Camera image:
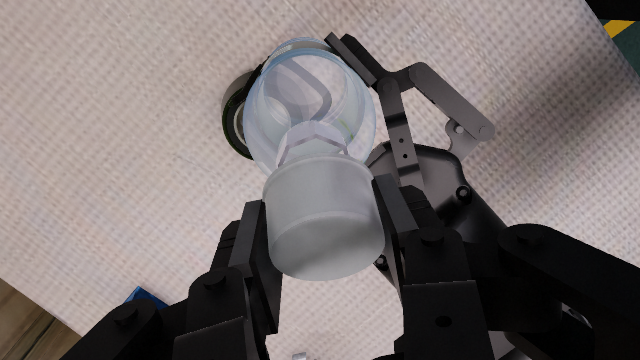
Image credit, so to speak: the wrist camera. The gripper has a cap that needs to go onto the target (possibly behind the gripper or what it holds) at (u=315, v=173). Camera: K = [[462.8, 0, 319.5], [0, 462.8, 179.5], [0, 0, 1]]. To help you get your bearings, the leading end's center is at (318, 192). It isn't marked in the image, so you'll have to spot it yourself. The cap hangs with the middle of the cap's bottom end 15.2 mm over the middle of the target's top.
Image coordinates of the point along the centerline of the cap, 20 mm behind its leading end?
(327, 247)
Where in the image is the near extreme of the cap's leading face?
(315, 152)
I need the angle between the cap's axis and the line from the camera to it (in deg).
50 degrees
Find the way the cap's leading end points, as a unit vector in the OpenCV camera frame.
[-0.12, -0.73, 0.67]
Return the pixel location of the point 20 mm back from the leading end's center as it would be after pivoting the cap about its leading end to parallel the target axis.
(322, 221)
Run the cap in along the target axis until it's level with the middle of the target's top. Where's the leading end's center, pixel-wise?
(316, 174)
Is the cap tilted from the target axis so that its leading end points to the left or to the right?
Left
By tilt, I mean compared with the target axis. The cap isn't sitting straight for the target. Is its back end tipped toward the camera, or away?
Away
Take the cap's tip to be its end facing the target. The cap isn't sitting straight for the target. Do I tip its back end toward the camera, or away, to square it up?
Toward
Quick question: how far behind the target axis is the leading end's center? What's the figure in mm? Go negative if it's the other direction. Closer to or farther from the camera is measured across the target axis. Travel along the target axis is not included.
0.5
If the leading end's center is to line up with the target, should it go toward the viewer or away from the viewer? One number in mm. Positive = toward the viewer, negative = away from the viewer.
0.5
